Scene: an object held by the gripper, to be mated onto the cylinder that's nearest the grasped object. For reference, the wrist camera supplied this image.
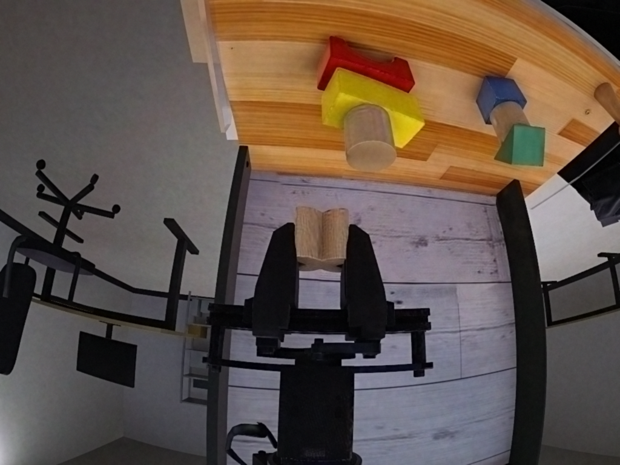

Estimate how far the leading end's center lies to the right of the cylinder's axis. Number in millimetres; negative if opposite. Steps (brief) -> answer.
Leading end at (321, 218), cylinder at (371, 157)
Gap along the axis ≈ 35.7 mm
Pushed straight on, it lands at (322, 161)
Its miss has a component of 48.9 px to the left
Scale that way ≈ 1.78 px/mm
Offset = 48.9 / 1.78 = 27.5 mm
=> -27.5
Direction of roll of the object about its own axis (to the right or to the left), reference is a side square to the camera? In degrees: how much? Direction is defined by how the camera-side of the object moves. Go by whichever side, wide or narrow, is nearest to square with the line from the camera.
1° right
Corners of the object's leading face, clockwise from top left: (295, 205), (349, 207), (344, 229), (298, 227)
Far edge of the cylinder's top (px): (370, 172)
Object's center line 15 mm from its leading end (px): (321, 246)
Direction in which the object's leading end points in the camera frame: [0.04, -0.92, 0.38]
